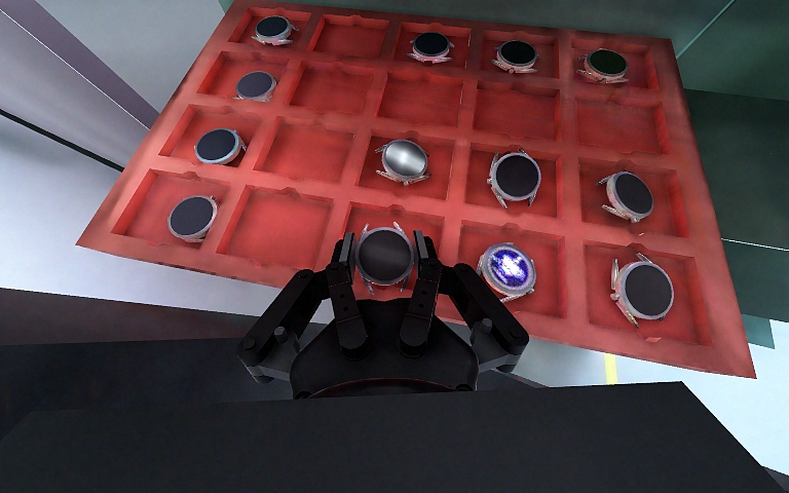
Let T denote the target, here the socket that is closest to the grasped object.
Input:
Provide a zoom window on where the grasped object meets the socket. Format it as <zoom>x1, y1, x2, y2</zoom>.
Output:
<zoom>270, 140, 490, 360</zoom>
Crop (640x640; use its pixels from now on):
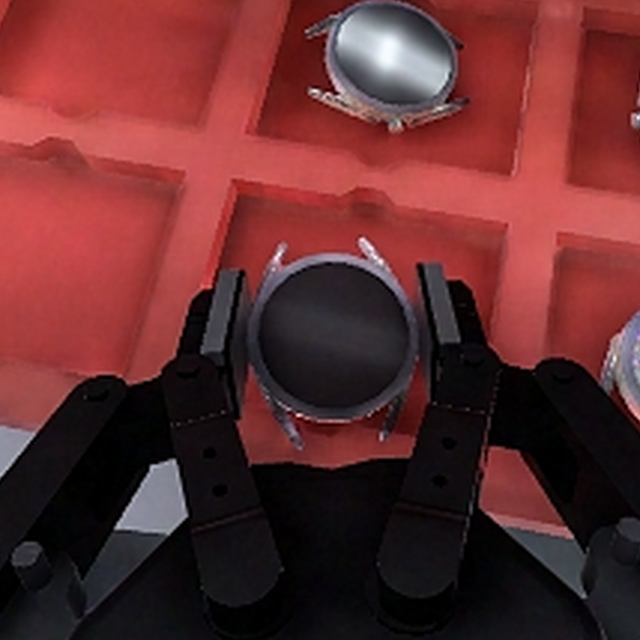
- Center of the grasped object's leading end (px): (331, 341)
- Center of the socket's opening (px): (345, 303)
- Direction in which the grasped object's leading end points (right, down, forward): [-0.10, 0.24, 0.97]
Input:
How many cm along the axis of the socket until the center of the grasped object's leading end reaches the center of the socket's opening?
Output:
Hard to tell at this size: probably 0.00 to 2.10 cm. A closer look would settle it.
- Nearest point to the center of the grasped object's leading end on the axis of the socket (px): (343, 286)
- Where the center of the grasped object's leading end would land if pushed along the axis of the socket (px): (335, 355)
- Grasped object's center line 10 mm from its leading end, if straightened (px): (329, 330)
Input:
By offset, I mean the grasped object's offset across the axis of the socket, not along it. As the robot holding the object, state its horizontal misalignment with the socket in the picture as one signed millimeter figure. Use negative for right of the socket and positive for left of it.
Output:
+5.8 mm
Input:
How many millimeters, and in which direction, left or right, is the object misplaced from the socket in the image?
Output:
5.8 mm, left
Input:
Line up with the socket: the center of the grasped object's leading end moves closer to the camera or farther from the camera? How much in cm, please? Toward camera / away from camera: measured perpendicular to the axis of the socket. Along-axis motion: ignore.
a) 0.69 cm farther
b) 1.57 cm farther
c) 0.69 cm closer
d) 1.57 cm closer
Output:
b
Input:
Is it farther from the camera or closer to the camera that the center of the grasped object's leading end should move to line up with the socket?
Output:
Farther
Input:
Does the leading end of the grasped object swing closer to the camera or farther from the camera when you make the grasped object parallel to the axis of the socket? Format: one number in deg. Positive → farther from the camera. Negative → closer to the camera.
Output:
-6.5
